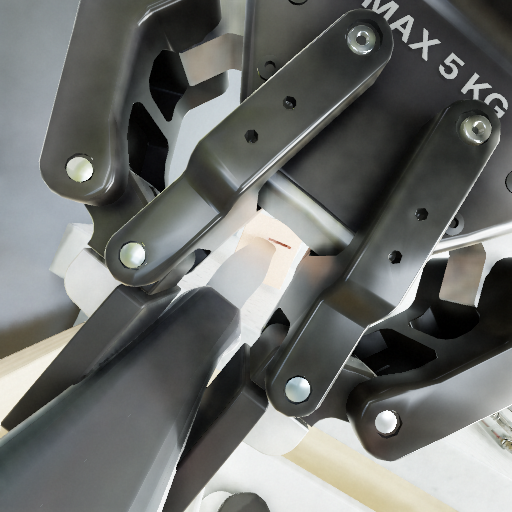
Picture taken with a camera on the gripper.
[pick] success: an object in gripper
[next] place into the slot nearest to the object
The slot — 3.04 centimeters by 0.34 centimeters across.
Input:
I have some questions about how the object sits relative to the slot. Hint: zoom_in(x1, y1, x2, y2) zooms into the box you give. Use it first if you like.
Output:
zoom_in(230, 180, 340, 290)
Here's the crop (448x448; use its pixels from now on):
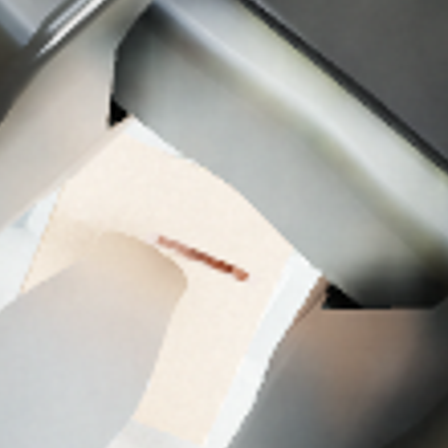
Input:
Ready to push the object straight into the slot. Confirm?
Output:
No. Tilt the object's back end 14° right and 6° up in the image, pivoting on its leading end. Twist it 8° counterclockwise, as seen from its back end. Shift the object 15.3 mm right and 3.2 mm down in the image. Then push it straight in.
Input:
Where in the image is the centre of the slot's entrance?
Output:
[203, 258]
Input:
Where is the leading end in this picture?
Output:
[153, 248]
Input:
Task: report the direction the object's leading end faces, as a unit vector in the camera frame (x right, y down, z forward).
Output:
[0.19, -0.26, 0.95]
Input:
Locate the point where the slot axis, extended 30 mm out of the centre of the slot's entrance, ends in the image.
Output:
[222, 270]
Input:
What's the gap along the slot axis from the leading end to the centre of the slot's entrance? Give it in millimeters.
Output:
Hard to tell from nearly end-on: probably 0 to 19 mm. A side view would help.
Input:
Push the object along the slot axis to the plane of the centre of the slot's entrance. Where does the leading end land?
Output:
[153, 248]
